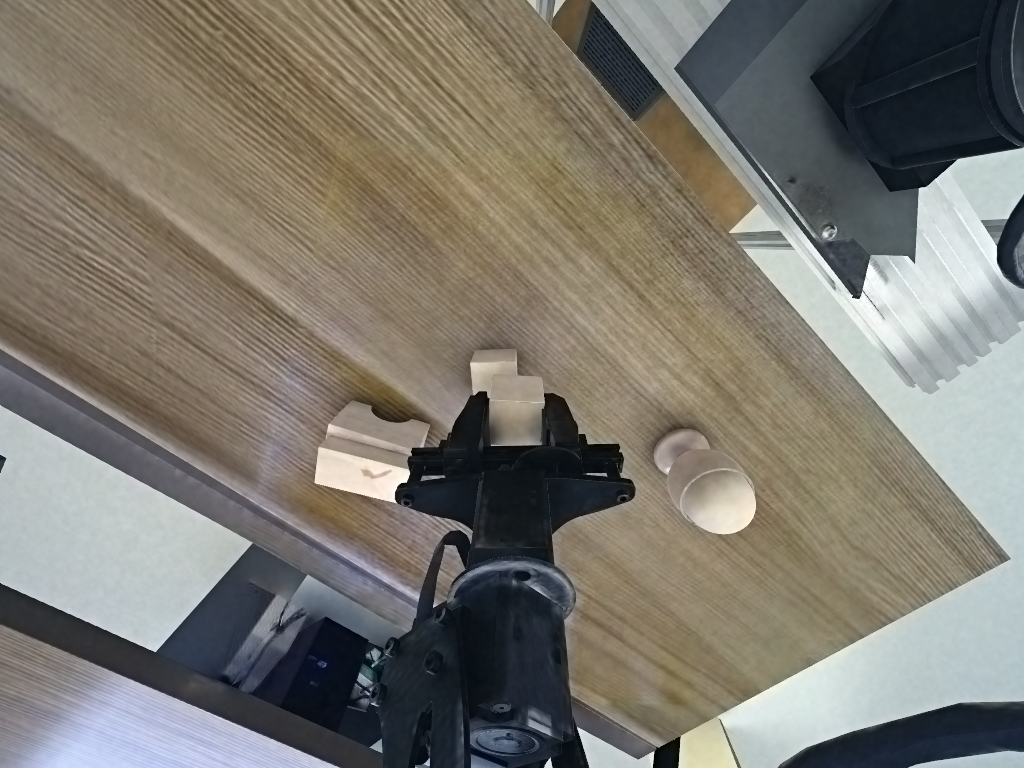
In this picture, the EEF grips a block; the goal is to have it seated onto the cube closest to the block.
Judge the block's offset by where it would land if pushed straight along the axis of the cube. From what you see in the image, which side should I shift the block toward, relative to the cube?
The left

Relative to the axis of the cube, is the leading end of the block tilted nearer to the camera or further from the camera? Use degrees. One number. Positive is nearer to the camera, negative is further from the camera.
8

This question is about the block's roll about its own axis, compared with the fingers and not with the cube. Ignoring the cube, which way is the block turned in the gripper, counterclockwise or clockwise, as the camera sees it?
It's turned clockwise in the gripper.

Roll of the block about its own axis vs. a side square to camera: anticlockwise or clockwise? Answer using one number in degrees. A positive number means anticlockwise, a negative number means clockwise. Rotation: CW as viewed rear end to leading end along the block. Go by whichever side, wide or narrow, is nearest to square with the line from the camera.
-3

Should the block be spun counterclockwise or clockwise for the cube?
Counterclockwise

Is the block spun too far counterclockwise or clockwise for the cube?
Clockwise
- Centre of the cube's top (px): (494, 383)
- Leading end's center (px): (515, 395)
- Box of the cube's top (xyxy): [469, 360, 517, 404]
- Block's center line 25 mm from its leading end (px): (515, 418)
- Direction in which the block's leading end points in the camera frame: [0.02, -0.48, 0.88]
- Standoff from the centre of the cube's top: 0.0198 m
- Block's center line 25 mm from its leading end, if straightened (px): (515, 413)
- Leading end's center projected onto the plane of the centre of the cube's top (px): (516, 384)
